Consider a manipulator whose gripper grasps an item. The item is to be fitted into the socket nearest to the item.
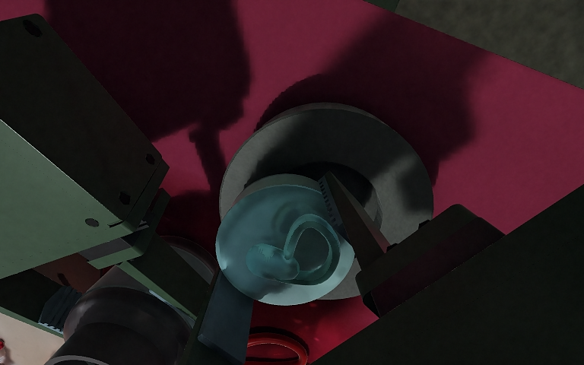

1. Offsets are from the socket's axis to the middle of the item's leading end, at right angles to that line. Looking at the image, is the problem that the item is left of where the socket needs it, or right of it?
It's left of it.

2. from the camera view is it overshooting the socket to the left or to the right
to the left

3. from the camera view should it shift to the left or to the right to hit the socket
to the right

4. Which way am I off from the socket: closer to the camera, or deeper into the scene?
Deeper into the scene.

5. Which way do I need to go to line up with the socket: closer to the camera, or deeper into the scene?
Closer to the camera.

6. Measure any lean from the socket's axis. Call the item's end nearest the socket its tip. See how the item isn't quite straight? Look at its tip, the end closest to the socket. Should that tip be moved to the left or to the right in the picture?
Right
